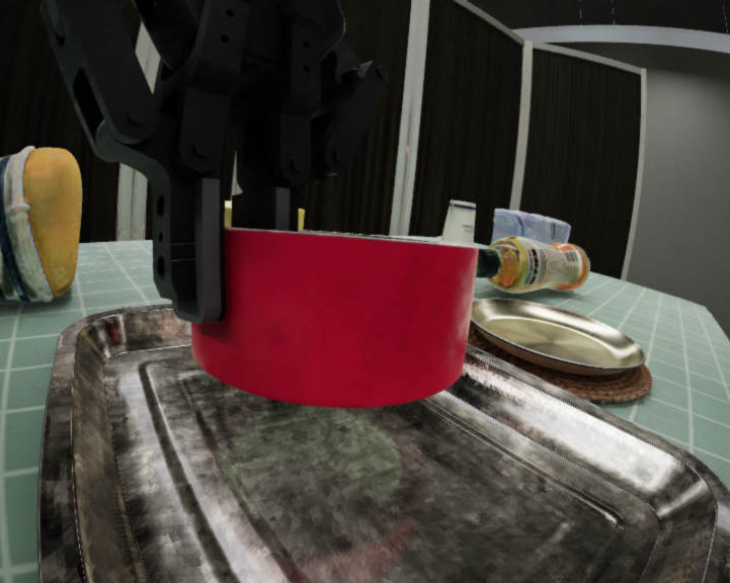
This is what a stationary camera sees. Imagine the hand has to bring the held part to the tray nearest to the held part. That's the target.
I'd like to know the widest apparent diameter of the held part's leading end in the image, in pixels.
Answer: 271
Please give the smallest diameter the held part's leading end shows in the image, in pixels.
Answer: 89
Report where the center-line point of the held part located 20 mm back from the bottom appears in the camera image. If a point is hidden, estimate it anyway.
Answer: [331, 296]
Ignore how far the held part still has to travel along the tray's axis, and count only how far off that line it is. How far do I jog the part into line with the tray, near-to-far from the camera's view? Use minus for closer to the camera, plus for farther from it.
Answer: -28 mm
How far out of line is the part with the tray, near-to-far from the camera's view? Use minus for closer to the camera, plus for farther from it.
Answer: +28 mm
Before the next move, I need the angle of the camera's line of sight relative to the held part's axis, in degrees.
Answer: 72
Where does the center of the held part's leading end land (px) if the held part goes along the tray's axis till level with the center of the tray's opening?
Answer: [324, 372]
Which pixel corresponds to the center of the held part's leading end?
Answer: [327, 347]
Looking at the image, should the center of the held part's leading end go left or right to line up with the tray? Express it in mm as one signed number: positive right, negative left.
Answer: 8
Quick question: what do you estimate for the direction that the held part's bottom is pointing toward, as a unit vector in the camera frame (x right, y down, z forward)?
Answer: [-0.08, 0.98, 0.16]
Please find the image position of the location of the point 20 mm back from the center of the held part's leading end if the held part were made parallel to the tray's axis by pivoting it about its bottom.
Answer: [332, 297]
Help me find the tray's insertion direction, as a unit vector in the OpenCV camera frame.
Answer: [-0.11, 0.96, 0.26]
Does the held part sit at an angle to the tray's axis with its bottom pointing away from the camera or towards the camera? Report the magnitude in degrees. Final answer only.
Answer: 6 degrees towards
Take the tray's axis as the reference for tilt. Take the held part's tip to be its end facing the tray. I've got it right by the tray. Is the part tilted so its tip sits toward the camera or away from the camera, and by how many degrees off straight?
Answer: Tip toward the camera, 6°
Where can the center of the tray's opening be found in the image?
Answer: [343, 414]
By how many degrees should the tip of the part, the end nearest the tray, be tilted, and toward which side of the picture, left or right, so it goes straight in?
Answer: 2° to the left
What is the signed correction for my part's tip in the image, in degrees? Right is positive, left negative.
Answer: -2°
